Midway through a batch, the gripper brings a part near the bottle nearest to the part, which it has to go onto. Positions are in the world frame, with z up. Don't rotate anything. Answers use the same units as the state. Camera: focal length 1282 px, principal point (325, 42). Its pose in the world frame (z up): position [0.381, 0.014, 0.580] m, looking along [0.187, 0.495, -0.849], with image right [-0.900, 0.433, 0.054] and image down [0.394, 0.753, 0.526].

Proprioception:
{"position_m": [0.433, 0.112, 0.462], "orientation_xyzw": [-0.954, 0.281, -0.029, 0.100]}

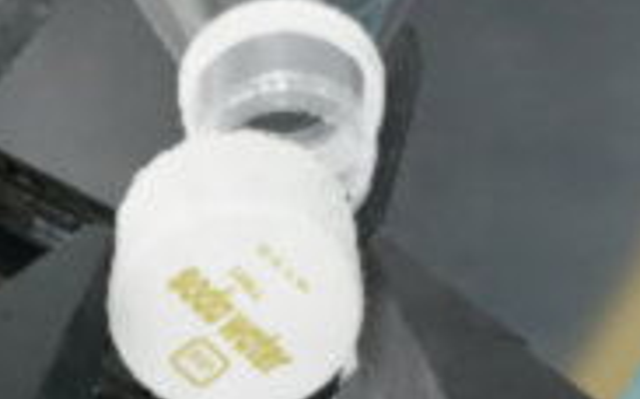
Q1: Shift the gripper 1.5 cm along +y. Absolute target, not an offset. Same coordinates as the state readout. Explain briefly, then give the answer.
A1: Now at [0.433, 0.112, 0.462]
Move by [0.000, 0.015, 0.000]
x: 0.433 + 0.000 = 0.433
y: 0.112 + 0.015 = 0.127
z: 0.462 + 0.000 = 0.462
Answer: [0.433, 0.127, 0.462]
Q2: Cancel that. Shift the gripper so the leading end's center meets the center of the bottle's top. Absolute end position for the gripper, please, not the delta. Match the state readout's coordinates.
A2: [0.428, 0.118, 0.445]
